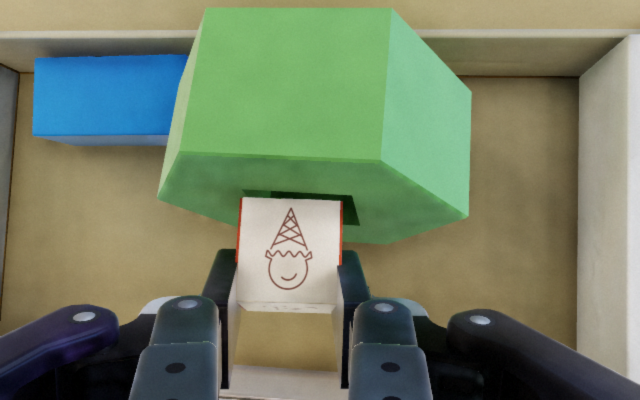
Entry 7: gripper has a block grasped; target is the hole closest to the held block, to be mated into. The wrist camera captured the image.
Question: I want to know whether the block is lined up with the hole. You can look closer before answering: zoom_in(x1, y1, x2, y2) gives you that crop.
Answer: zoom_in(170, 100, 450, 380)
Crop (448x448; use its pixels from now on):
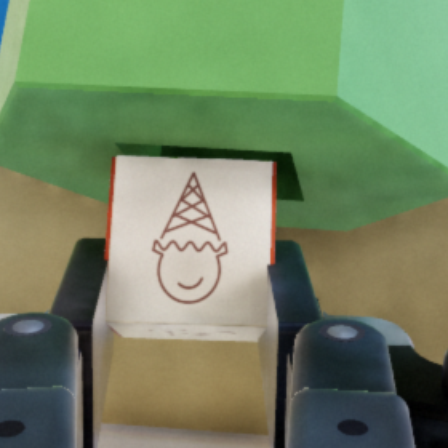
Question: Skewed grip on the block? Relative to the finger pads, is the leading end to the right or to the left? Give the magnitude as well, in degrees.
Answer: Right, 1°
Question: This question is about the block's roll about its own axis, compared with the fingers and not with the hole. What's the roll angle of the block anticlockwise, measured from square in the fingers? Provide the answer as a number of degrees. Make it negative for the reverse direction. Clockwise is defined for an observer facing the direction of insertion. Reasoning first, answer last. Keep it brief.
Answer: Across its leading end, its midline runs from [121, 176] to [272, 181]
Square in the fingers, that would run from [120, 176] to [272, 182]
So it's rolled about 2° anticlockwise
Answer: 2
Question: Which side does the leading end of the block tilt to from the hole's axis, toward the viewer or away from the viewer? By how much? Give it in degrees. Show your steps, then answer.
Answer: If it were straight, the block would be seen about 75° from end-on
It's seen about 75° from end-on
Its back end leans 75 - 75 = 0°
Answer: 0°
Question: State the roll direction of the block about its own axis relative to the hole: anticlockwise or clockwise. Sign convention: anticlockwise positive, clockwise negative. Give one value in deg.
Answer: -9
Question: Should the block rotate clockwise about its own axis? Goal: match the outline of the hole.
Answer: No
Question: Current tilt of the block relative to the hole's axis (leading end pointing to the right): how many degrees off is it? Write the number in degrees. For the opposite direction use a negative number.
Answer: -4
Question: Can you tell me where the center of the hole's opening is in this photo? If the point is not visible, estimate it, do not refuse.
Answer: [216, 174]
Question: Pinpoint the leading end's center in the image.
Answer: [196, 179]
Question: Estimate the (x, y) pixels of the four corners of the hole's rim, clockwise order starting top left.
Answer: [114, 142], [291, 152], [304, 201], [155, 191]
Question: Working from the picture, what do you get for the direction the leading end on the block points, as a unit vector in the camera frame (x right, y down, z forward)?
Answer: [0.03, -0.96, 0.28]
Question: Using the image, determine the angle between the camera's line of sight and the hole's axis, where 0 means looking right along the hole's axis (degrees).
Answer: 74°
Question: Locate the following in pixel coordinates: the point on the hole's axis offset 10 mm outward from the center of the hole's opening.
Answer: [210, 227]
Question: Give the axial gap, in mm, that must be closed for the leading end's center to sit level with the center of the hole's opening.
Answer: 1.4 mm
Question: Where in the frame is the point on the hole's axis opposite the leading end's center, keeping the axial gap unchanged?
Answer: [215, 181]
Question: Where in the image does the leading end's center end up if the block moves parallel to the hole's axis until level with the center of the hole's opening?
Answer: [197, 172]
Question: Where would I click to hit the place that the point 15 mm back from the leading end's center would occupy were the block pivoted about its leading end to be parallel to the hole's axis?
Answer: [187, 260]
